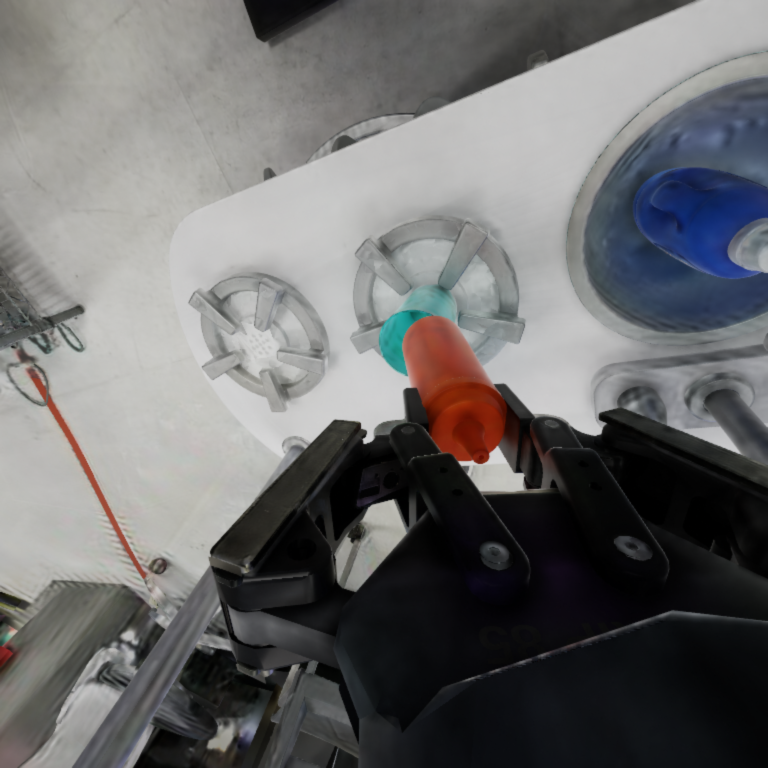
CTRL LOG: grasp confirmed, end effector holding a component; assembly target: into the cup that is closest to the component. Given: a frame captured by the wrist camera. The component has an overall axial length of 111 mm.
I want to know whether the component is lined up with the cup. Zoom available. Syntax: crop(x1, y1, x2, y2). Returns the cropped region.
crop(290, 150, 620, 480)
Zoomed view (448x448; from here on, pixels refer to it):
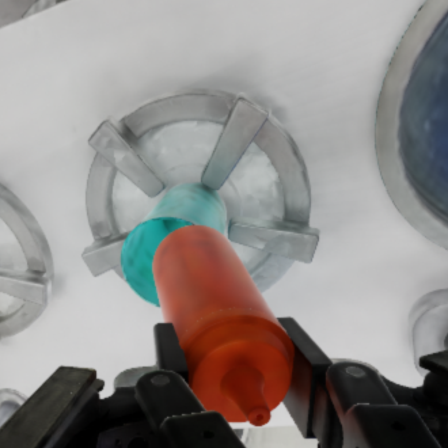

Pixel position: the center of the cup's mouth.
(169, 265)

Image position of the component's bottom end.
(193, 264)

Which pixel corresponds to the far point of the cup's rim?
(154, 303)

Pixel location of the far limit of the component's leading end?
(180, 300)

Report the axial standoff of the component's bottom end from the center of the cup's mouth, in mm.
15.7

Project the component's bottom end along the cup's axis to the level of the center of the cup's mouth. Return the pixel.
(199, 249)

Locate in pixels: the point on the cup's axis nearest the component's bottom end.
(162, 281)

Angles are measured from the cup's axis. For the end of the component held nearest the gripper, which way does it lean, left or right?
right

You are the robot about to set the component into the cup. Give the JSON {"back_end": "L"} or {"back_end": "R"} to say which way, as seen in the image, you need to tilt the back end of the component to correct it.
{"back_end": "L"}

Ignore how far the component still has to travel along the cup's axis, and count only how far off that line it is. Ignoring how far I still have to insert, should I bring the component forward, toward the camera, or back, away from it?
I should bring it back.

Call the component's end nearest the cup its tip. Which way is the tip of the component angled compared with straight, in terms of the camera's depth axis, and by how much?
Away from the camera, 13.3°

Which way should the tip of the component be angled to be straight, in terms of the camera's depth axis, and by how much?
Toward the camera, 13.3°
